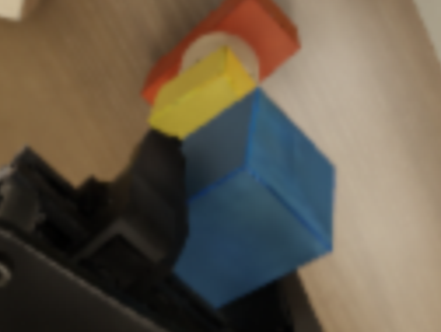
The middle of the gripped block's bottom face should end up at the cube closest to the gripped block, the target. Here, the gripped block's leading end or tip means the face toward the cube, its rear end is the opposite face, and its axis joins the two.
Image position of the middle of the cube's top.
[211, 132]
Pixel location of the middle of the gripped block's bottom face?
[207, 184]
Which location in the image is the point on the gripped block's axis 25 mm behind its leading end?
[190, 251]
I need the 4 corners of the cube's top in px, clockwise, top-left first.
[144, 121], [222, 69], [277, 143], [200, 190]
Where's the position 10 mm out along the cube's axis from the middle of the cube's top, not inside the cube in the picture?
[209, 146]
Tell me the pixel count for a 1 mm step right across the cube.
3.2
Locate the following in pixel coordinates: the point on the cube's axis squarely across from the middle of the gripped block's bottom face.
[202, 193]
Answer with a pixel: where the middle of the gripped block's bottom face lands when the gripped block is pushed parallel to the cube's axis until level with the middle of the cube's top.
[215, 125]
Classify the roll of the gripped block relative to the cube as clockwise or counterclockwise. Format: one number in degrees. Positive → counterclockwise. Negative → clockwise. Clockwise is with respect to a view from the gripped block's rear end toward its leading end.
6
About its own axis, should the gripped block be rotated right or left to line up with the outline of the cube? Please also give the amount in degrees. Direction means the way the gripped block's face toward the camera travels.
Right, 6°
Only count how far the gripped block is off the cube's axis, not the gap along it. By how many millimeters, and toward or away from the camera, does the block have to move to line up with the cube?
2.6 mm away from the camera.
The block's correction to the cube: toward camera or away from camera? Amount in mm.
Away from camera, 2.6 mm.
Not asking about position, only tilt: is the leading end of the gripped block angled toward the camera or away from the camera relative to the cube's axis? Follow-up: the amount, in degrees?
Toward, 12°
